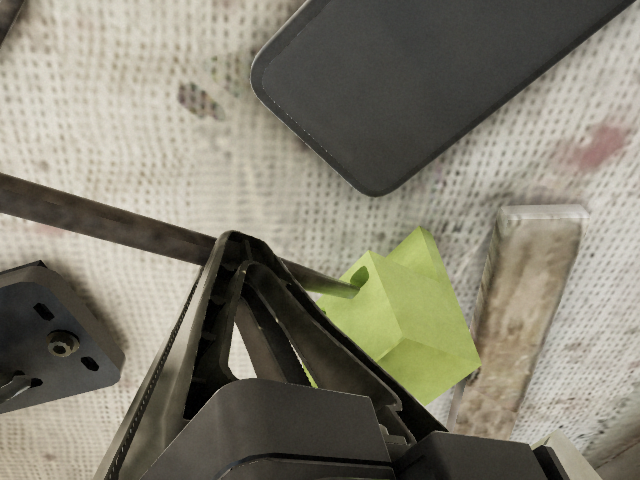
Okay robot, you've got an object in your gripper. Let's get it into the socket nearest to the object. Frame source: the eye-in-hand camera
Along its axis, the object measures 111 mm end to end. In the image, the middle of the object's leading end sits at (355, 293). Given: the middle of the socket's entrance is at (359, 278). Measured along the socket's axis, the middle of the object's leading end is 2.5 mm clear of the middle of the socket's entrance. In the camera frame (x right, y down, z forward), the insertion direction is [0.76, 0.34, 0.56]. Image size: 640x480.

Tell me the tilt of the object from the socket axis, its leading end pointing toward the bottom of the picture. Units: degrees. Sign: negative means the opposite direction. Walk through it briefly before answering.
Leading end at (355, 293)
50 mm back along its center line: (216, 253)
If it were straight, that would be at (221, 241)
The difference has a component of 14.1 px toward the bottom of the picture
At about 3.71 px/mm, that's 14.1 / 3.71 = 3.8 mm
Its tail end leans asin(3.8 / 50) = 4° that way, so its leading end points toward the top of the picture
So: -4

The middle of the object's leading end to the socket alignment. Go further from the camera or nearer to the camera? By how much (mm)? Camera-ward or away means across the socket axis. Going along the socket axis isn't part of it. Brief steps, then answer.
Leading end at (355, 293), socket at (359, 278)
Gap along the axis ≈ 2.5 mm
Pushed straight in, it lands at (360, 295)
Its miss has a component of 7.3 px nearer to the camera
Scale that way ≈ 1.96 px/mm
Offset = 7.3 / 1.96 = 3.7 mm
So: 3.7 mm further

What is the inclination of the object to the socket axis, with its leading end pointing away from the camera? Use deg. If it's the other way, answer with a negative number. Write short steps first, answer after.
If it were straight, the object would be seen about 50° from end-on
It's seen about 51° from end-on
Its tail end leans 51 - 50 = 1° further from the camera, so its leading end points nearer to the camera
So: -1

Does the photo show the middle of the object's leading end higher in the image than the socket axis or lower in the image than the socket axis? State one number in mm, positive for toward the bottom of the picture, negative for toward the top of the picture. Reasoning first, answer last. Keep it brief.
Leading end at (355, 293), socket at (359, 278)
Gap along the axis ≈ 2.5 mm
Pushed straight in, it lands at (360, 295)
Its miss has a component of 15.1 px toward the bottom of the picture
Scale that way ≈ 3.04 px/mm
Offset = 15.1 / 3.04 = 5.0 mm
So: 5.0

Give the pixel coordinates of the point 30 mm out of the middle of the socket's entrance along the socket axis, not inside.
(287, 248)

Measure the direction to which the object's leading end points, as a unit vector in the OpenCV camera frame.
[0.79, 0.27, 0.55]

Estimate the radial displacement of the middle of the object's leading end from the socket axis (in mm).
6.2
